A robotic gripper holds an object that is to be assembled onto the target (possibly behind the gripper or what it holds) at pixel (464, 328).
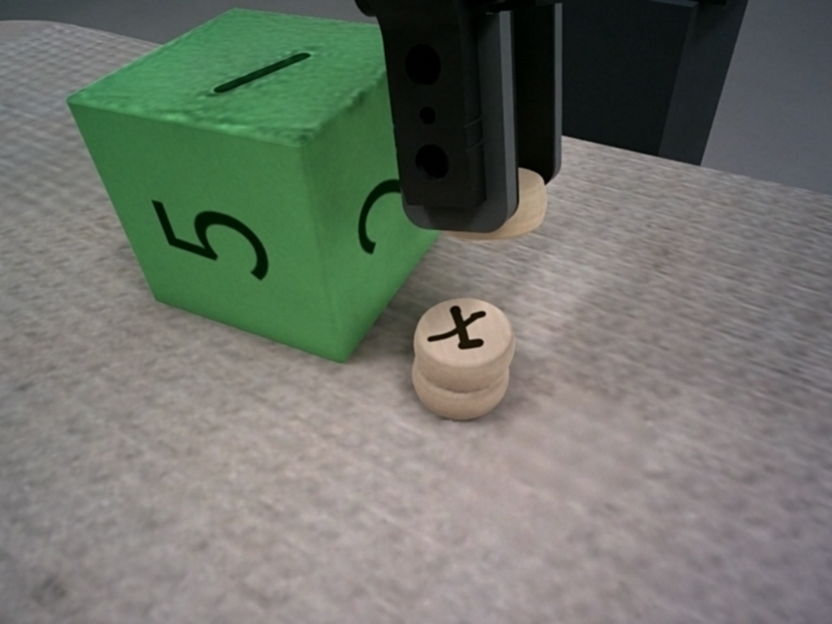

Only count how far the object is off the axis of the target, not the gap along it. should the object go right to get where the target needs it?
no
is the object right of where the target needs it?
yes
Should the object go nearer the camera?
Yes
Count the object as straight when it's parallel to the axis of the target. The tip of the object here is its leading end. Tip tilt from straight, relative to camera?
17° toward the camera.
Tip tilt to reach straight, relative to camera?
17° away from the camera.
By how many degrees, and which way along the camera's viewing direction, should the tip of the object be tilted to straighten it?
17° away from the camera
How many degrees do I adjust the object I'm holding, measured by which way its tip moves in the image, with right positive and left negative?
-2°
